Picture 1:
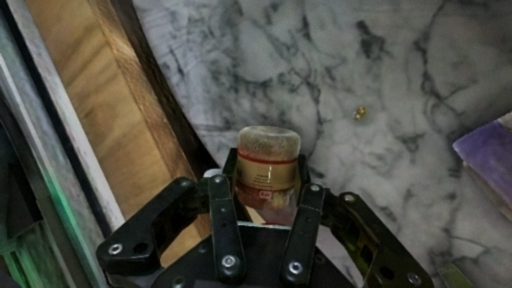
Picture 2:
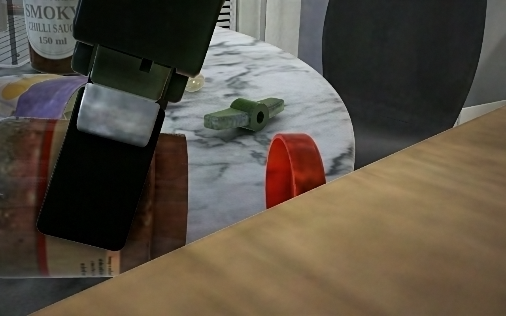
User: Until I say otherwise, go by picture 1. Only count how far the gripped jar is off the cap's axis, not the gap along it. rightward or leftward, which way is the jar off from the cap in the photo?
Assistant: leftward
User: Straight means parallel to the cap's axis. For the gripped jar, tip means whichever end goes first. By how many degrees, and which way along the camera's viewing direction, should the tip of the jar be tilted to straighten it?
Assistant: 3° toward the camera
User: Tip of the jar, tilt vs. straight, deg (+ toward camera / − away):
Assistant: -3°
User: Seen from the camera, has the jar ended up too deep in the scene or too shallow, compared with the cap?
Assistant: Too shallow
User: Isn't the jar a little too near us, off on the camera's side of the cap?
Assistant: Yes
